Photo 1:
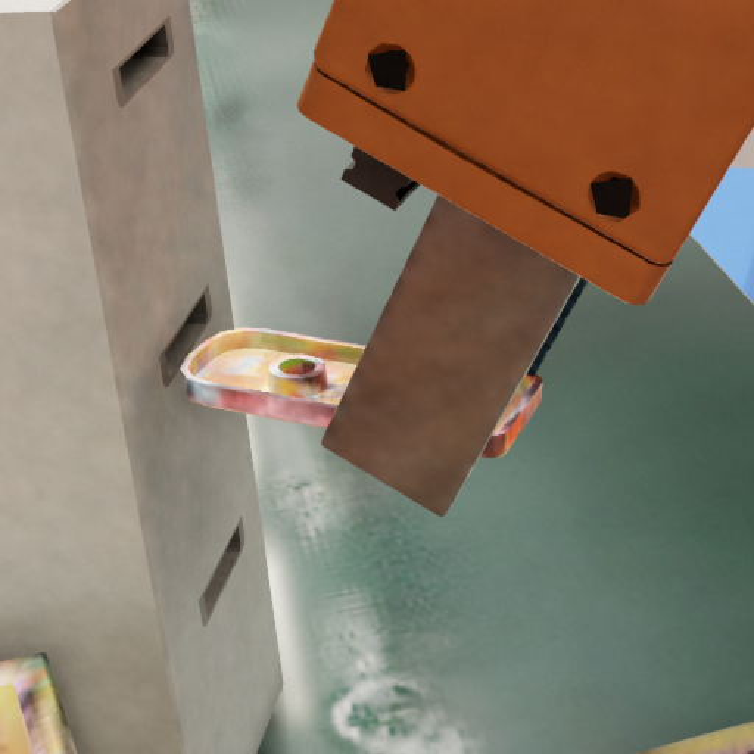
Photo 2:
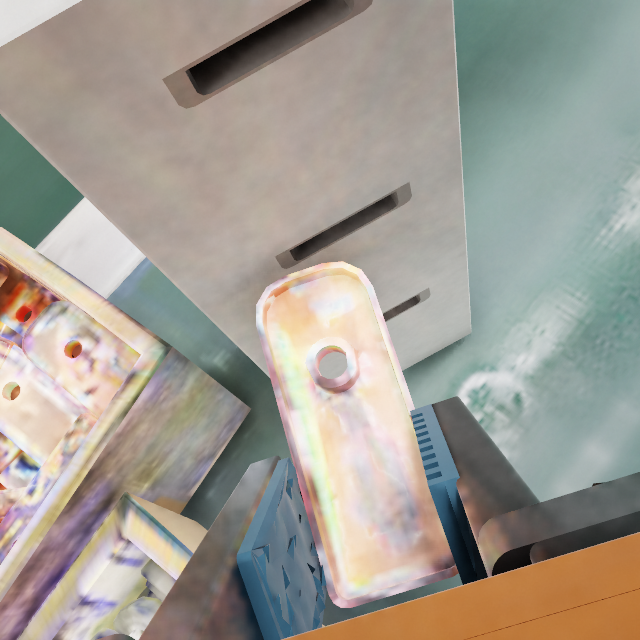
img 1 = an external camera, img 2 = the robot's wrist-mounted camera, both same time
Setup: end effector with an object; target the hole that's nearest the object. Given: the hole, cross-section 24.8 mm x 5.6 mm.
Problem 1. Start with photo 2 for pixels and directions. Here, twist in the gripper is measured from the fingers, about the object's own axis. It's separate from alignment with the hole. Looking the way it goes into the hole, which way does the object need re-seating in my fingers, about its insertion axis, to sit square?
Counterclockwise
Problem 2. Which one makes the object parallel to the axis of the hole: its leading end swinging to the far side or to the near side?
Far side
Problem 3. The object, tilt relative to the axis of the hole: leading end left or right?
Right
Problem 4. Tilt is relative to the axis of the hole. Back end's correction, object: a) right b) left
a
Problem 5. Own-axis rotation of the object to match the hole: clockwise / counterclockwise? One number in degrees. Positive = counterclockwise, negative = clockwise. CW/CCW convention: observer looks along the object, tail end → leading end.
2
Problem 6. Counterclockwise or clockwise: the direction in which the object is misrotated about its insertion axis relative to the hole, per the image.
clockwise
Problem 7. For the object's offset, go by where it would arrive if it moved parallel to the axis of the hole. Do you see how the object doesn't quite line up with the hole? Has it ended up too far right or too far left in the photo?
It's ended up too far left.
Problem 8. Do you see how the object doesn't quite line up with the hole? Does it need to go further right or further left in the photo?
It needs to go further right.
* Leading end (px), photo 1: [196, 360]
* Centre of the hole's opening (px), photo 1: [187, 335]
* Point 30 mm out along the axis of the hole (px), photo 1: [343, 338]
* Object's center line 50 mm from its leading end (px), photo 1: [458, 406]
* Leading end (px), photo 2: [305, 274]
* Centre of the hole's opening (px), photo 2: [345, 227]
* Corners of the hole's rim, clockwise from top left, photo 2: [289, 250], [396, 191], [399, 205], [296, 262]
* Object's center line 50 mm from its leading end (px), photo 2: [381, 521]
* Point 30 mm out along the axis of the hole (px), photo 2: [416, 346]
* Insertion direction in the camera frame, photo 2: [-0.43, -0.80, 0.42]
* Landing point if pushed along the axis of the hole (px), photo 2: [293, 253]
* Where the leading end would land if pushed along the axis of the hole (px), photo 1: [167, 360]
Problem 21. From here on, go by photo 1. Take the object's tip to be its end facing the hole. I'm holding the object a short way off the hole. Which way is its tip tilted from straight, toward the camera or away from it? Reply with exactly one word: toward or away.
away
